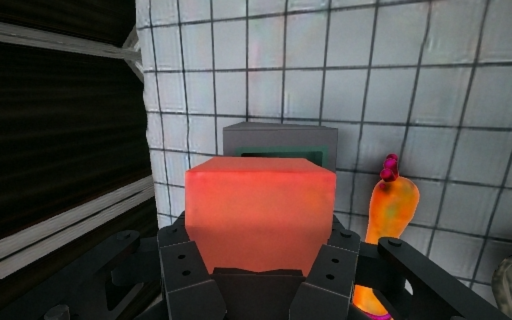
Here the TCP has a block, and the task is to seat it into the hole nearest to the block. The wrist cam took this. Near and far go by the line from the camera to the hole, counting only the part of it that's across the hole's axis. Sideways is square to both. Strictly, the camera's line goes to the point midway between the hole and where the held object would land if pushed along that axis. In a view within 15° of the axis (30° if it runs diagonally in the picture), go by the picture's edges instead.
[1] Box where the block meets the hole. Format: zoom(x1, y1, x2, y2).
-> zoom(120, 90, 350, 320)
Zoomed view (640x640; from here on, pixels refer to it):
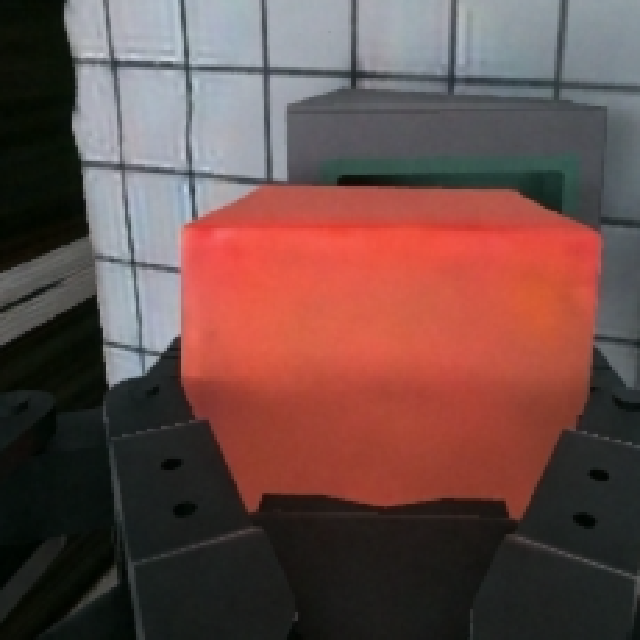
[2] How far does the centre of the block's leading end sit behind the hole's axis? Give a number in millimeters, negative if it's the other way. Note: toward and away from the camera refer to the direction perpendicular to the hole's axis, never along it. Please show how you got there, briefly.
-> Leading end at (385, 312), hole at (450, 283)
Gap along the axis ≈ 22.6 mm
Pushed straight in, it lands at (375, 285)
Its miss has a component of 34.3 px toward the viewer
Scale that way ≈ 3.04 px/mm
Offset = 34.3 / 3.04 = 11.3 mm
Answer: -11.3
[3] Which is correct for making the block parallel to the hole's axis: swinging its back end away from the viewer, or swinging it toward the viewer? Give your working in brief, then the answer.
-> Leading end at (385, 312)
50 mm back along its center line: (384, 388)
If it were straight, that would be at (418, 404)
The difference has a component of 28.8 px toward the viewer
At about 4.56 px/mm, that's 28.8 / 4.56 = 6.3 mm
Its back end leans asin(6.3 / 50) = 7° that way, so its leading end points away from the viewer
Answer: Away
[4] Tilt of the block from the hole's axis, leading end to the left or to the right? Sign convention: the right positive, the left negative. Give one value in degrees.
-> 5
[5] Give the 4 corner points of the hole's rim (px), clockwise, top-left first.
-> (336, 175), (564, 170), (552, 381), (339, 394)
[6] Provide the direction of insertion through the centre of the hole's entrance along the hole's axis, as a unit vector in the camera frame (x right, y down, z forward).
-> [-0.12, -0.19, 0.97]
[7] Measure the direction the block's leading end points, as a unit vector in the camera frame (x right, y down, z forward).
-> [0.01, -0.12, 0.99]
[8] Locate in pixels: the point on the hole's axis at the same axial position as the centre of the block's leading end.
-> (469, 310)
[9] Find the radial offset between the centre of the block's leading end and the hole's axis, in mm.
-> 23.6 mm
